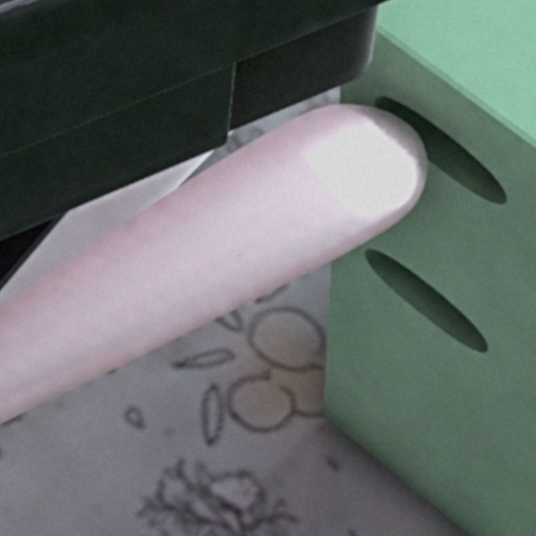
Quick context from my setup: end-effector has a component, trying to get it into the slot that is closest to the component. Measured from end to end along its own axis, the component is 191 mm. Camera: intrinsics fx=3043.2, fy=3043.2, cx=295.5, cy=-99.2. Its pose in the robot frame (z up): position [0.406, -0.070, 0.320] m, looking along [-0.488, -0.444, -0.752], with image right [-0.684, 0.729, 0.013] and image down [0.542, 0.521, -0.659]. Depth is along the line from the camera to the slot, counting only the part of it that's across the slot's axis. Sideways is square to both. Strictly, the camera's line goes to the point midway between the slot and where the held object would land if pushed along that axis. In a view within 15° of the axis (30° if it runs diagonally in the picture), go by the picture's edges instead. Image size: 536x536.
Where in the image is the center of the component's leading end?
[413, 130]
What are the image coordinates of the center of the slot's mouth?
[439, 149]
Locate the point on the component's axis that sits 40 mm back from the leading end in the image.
[85, 322]
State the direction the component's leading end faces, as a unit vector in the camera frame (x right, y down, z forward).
[0.81, -0.43, 0.40]
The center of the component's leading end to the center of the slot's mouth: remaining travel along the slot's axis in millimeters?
2 mm
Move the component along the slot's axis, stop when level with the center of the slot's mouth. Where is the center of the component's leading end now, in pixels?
[426, 119]
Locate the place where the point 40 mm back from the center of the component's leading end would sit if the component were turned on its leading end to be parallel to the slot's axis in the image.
[134, 373]
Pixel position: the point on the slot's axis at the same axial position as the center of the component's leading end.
[426, 160]
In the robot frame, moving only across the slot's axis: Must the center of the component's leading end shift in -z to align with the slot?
yes
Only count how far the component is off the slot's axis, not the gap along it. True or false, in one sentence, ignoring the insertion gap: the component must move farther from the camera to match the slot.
True, it must move farther from the camera.
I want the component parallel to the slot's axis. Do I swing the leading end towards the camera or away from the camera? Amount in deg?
away, 4°
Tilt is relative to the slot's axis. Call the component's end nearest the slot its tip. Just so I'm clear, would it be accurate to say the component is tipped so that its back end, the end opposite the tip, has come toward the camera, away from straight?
No
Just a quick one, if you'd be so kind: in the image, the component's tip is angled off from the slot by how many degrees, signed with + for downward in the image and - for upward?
+10°
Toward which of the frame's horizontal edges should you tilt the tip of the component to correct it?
Toward the top edge
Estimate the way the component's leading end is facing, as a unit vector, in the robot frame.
[-0.98, 0.18, -0.01]
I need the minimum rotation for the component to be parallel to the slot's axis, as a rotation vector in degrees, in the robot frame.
[0, 0, 11]
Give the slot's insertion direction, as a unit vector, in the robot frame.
[-1.00, 0.00, 0.00]
